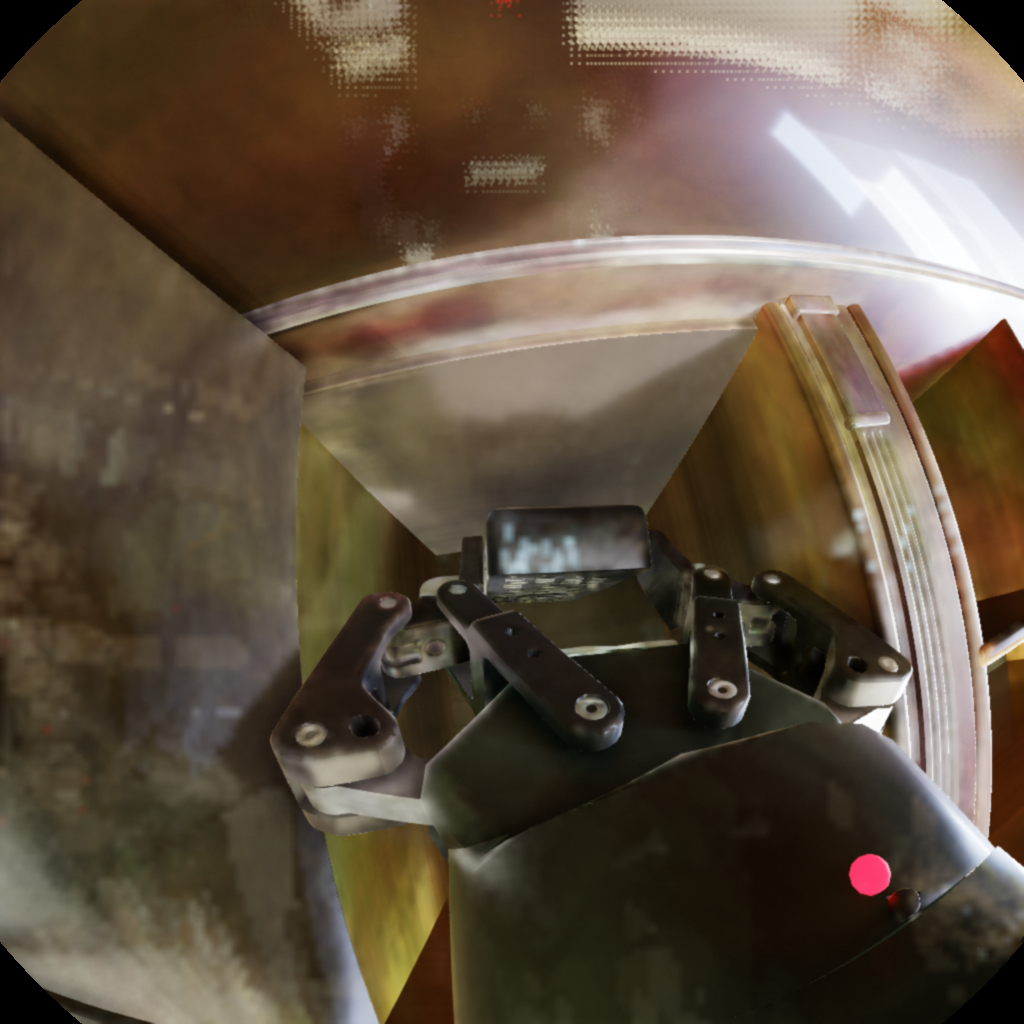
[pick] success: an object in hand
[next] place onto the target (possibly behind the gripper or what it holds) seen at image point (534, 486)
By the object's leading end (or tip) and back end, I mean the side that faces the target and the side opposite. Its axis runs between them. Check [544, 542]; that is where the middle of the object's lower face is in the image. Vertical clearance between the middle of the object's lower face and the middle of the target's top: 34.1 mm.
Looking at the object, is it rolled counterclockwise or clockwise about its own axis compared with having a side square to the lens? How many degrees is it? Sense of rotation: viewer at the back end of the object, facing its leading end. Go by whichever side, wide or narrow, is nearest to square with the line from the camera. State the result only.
clockwise, 8°

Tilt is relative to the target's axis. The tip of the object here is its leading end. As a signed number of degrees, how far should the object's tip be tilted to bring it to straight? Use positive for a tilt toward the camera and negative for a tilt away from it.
-3°

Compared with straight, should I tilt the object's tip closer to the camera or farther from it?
Farther from the camera.

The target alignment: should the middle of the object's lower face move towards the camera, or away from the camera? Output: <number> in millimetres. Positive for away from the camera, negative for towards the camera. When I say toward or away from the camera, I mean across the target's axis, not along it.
+12.6

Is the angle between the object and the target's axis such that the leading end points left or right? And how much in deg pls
right, 6°

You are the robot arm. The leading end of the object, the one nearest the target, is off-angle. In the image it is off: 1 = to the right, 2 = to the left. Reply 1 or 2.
1

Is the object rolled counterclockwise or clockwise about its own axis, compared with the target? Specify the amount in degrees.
clockwise, 8°
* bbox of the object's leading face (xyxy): [485, 502, 645, 565]
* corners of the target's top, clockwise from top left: [276, 400], [761, 327], [641, 524], [435, 555]
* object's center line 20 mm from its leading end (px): [546, 584]
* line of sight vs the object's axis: 79°
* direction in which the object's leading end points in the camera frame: [-0.04, -0.96, 0.26]
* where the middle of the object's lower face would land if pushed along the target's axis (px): [533, 477]
